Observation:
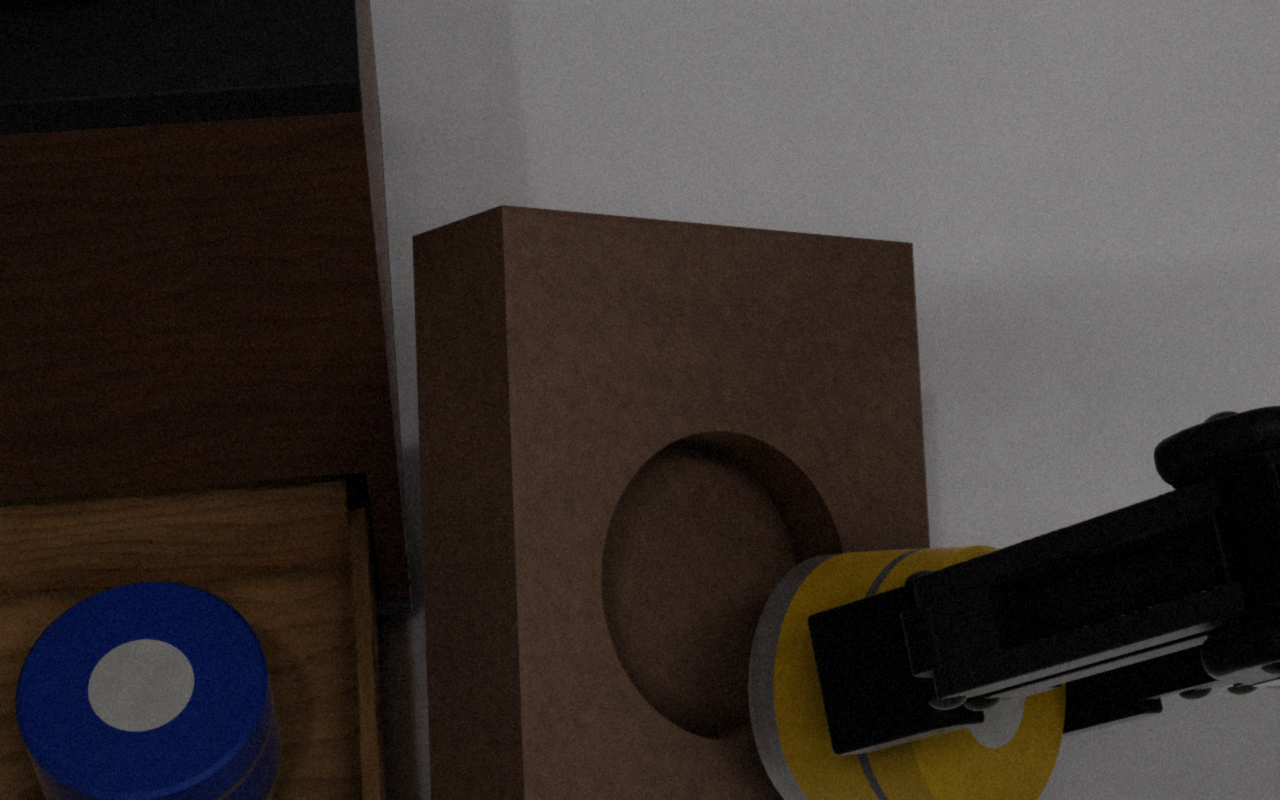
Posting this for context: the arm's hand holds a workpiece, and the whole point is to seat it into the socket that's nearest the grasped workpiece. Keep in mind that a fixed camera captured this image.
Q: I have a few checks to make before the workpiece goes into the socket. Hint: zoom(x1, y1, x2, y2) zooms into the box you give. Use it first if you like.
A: zoom(560, 220, 1140, 800)
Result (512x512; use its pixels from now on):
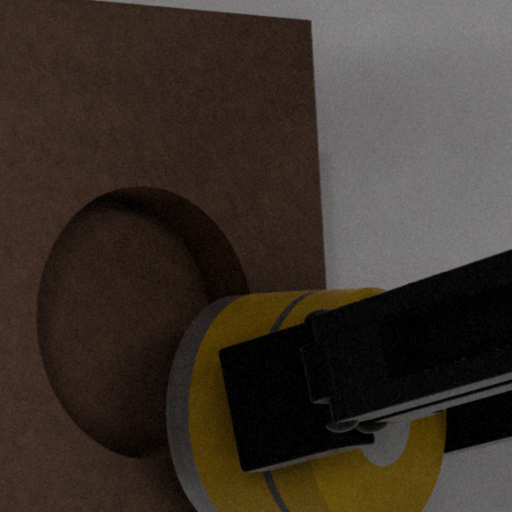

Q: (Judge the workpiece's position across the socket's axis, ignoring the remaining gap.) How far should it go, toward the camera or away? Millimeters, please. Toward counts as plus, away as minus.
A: +10.5 mm

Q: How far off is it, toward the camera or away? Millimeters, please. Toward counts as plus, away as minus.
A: -10.5 mm

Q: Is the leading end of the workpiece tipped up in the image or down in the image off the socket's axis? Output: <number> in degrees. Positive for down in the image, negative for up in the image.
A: -2

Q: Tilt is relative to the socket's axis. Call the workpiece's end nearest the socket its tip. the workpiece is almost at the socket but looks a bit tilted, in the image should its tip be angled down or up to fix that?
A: its tip should be angled down.

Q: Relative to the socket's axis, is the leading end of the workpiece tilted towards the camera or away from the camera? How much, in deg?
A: 13° towards

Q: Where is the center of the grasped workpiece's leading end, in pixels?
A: (239, 413)

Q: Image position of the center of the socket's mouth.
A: (149, 321)

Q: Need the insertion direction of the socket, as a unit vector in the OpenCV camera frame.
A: [-0.58, 0.12, 0.81]

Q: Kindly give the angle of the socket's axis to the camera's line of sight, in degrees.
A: 38

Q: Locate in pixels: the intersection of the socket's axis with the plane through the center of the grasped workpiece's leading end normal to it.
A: (181, 318)

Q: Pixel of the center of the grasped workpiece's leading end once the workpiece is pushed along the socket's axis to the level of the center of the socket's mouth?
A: (206, 414)
